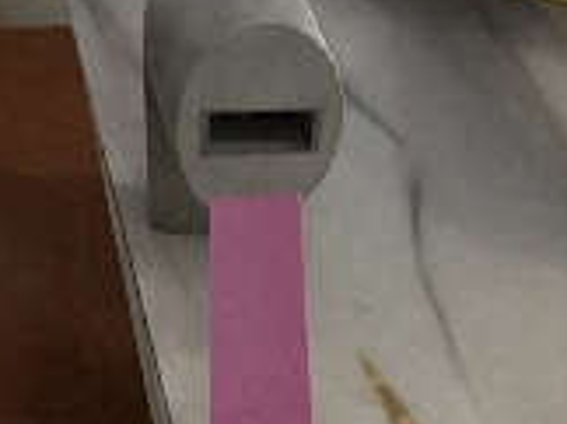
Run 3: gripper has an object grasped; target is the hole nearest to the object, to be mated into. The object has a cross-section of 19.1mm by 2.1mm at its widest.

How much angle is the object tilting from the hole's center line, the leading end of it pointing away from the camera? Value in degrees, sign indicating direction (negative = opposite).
6

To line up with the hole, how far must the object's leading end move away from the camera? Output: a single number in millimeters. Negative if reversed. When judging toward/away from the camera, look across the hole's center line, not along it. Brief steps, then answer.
Leading end at [255, 199], hole at [260, 132]
Gap along the axis ≈ 31.7 mm
Pushed straight in, it lands at [220, 104]
Its miss has a component of 46.4 px toward the camera
Scale that way ≈ 4.82 px/mm
Offset = 46.4 / 4.82 = 9.6 mm
Answer: 9.6

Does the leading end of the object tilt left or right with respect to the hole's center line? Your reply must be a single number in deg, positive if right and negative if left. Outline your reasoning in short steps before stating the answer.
Leading end at [255, 199]
50 mm back along its center line: [260, 376]
If it were straight, that would be at [320, 373]
The difference has a component of 56.6 px left
At about 5.37 px/mm, that's 56.6 / 5.37 = 10.5 mm
Its rear end leans asin(10.5 / 50) = 12° that way, so its leading end points right
Answer: 12

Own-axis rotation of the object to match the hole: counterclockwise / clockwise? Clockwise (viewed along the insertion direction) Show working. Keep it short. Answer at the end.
Across its leading end, its midline runs from [210, 201] to [300, 196]
Matched to the hole, that would run from [209, 194] to [300, 203]
So it's rolled about 8° counterclockwise
Answer: clockwise
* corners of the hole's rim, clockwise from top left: [208, 113], [314, 110], [309, 150], [207, 154]
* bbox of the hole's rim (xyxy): [207, 110, 314, 154]
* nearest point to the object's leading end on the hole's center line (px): [297, 224]
